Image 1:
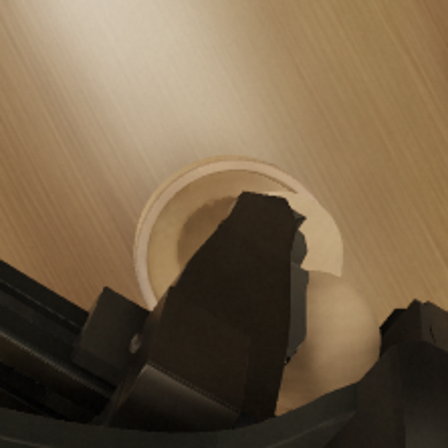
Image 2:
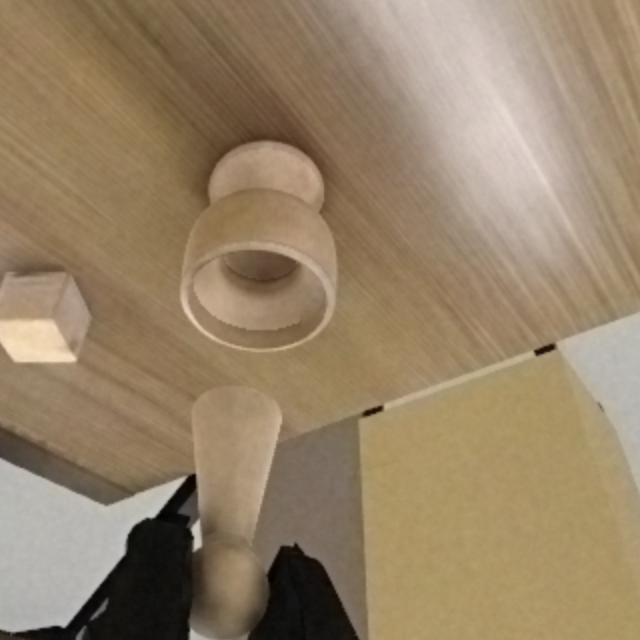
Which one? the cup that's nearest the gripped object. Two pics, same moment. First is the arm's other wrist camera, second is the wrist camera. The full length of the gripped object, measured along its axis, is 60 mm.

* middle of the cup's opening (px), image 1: [237, 260]
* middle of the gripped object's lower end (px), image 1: [279, 253]
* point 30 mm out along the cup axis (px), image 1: [252, 279]
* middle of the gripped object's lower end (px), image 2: [236, 415]
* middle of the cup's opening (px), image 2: [256, 303]
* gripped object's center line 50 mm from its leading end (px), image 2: [222, 592]
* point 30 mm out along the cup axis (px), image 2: [249, 382]
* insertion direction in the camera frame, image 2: [0.10, -0.80, 0.59]
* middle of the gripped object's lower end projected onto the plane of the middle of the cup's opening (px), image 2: [247, 318]
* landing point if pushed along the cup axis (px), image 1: [255, 234]

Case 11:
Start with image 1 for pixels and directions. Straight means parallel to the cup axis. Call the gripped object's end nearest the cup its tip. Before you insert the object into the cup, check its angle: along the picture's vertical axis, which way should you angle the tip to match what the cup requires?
Down

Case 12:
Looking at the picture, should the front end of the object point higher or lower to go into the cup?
lower

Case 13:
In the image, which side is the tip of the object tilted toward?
Right

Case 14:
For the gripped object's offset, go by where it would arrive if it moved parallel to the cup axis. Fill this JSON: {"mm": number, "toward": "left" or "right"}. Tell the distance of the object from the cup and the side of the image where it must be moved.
{"mm": 4, "toward": "left"}

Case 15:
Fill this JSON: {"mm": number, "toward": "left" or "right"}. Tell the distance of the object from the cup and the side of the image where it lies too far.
{"mm": 4, "toward": "right"}

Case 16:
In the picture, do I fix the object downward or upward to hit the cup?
Fix it downward in the picture.

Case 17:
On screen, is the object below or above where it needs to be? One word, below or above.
above
